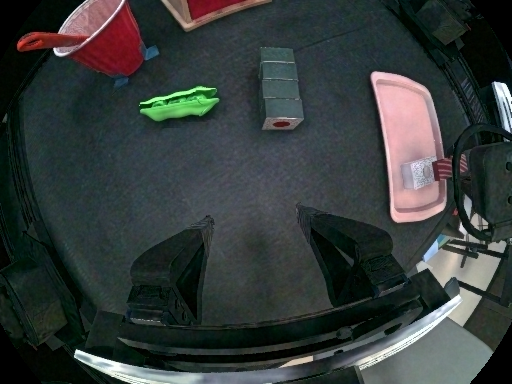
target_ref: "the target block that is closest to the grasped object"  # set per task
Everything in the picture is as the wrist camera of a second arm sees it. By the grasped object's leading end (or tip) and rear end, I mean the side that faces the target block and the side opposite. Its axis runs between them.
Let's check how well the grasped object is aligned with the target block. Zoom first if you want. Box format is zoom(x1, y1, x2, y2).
zoom(390, 130, 490, 230)
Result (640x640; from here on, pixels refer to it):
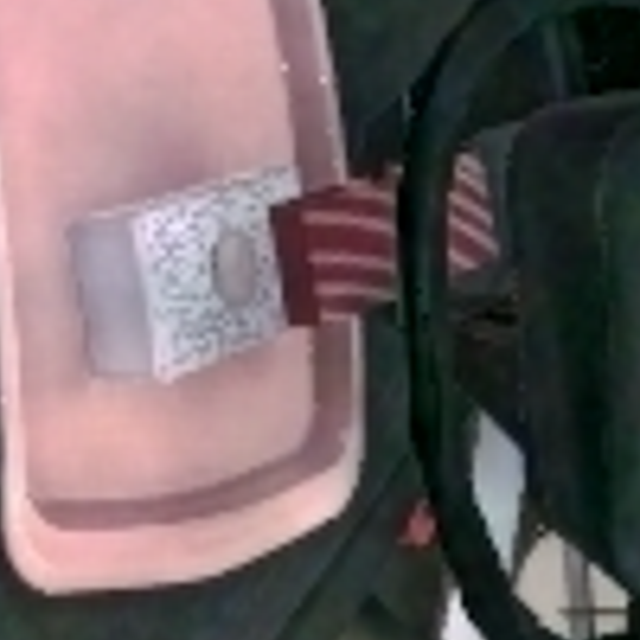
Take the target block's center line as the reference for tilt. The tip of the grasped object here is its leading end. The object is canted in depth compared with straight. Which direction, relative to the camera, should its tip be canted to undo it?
Toward the camera
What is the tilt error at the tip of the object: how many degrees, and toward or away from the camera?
6.8° away from the camera
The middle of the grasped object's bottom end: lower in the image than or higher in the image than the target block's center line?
higher
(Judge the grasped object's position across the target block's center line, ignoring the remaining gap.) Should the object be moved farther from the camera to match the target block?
No
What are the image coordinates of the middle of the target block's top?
(239, 268)
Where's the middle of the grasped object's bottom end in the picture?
(373, 233)
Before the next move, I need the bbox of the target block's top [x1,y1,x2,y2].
[134, 163, 324, 387]
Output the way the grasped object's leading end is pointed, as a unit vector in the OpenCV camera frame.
[0.05, -0.05, 1.00]
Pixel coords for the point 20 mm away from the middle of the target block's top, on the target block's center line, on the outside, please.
(305, 262)
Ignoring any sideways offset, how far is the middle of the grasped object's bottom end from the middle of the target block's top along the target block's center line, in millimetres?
32 mm
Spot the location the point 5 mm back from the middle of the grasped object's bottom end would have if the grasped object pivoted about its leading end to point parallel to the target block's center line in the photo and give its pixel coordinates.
(390, 231)
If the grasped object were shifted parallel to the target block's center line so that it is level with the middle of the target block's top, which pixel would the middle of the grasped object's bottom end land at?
(268, 243)
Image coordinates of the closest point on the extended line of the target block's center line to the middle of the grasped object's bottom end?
(346, 259)
